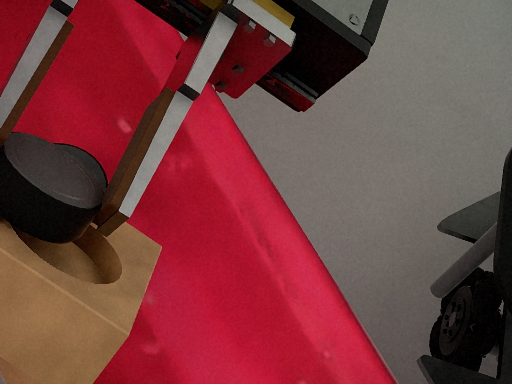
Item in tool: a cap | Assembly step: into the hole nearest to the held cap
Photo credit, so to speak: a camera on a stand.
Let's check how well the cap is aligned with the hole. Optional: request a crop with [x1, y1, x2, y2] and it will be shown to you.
[0, 70, 250, 320]
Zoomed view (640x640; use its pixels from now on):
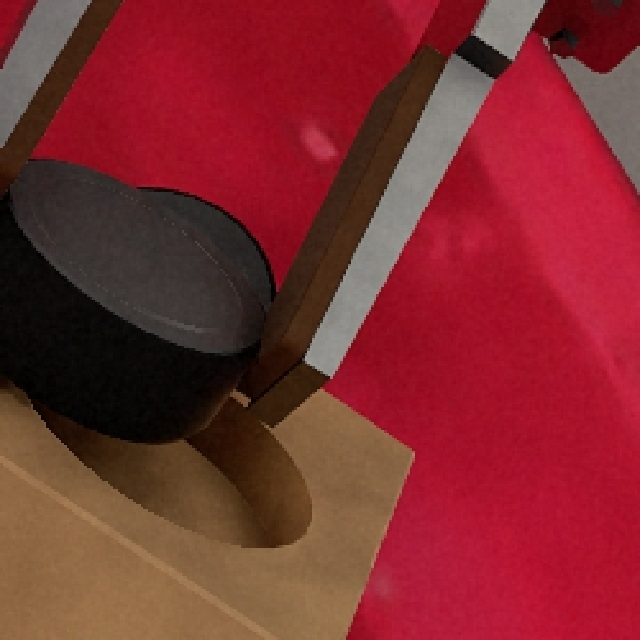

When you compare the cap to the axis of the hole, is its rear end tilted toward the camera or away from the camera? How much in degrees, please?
Toward, 1°

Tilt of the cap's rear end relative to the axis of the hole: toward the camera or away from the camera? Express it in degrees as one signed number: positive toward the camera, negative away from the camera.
1

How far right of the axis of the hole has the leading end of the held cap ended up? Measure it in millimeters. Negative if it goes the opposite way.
-14.1

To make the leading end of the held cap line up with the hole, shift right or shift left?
Right

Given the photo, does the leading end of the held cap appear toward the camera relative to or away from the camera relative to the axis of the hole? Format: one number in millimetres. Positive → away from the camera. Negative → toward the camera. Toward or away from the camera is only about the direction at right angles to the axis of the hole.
2.4

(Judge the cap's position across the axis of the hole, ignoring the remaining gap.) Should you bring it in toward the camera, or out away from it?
In toward the camera

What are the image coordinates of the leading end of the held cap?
[74, 347]

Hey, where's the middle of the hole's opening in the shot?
[168, 432]

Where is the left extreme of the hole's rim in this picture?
[22, 336]

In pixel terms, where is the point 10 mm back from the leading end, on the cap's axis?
[121, 280]

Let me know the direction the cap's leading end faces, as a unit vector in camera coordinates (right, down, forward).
[-0.59, 0.75, 0.29]

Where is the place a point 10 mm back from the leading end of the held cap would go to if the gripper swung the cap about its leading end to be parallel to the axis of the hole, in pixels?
[120, 279]

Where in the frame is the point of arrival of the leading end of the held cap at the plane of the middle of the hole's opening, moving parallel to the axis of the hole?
[68, 355]
